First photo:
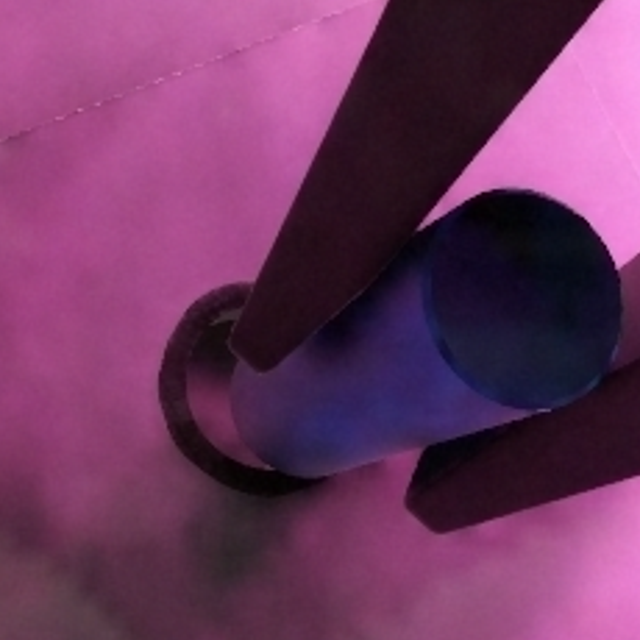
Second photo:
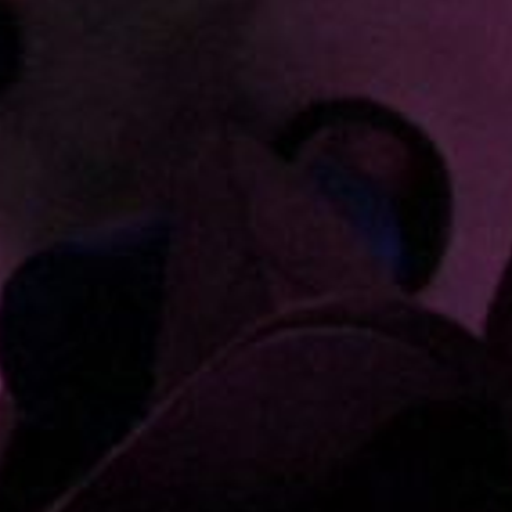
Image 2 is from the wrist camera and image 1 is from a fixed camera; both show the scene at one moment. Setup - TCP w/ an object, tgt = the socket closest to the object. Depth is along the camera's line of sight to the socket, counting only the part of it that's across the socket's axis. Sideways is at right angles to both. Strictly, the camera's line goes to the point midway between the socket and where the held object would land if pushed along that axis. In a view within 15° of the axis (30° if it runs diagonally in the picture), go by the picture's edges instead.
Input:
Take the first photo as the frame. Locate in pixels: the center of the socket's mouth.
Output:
x=270, y=385
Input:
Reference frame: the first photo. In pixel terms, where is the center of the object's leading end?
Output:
x=307, y=398
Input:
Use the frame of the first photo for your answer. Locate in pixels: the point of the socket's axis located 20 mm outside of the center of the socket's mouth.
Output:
x=342, y=347
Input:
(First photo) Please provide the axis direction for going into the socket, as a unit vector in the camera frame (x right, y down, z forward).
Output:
[-0.51, 0.20, 0.83]
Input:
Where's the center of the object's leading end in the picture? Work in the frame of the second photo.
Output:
x=331, y=234
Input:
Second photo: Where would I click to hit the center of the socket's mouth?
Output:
x=355, y=204
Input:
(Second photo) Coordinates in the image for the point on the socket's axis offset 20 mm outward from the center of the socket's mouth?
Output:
x=272, y=244
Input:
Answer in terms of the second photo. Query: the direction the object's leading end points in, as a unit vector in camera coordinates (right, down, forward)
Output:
[0.43, 0.04, 0.90]
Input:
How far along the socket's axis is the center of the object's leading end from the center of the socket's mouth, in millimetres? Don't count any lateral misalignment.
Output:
1.9 mm
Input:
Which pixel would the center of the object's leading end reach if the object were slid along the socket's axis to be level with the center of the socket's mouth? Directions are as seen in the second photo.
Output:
x=338, y=231
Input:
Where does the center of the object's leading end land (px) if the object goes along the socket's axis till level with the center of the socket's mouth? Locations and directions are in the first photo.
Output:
x=300, y=401
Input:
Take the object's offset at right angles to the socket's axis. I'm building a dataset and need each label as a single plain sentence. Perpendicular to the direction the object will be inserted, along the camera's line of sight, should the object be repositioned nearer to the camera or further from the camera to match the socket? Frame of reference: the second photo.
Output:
It should be repositioned nearer to the camera.
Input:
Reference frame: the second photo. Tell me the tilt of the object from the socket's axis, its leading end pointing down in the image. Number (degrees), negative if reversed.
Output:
2
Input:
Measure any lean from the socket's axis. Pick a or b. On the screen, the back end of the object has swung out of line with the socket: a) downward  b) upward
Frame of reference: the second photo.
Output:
b
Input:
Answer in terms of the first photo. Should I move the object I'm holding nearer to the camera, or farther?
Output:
I should move it nearer.
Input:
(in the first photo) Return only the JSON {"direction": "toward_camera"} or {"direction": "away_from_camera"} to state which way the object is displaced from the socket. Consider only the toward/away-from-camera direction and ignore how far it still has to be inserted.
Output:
{"direction": "away_from_camera"}
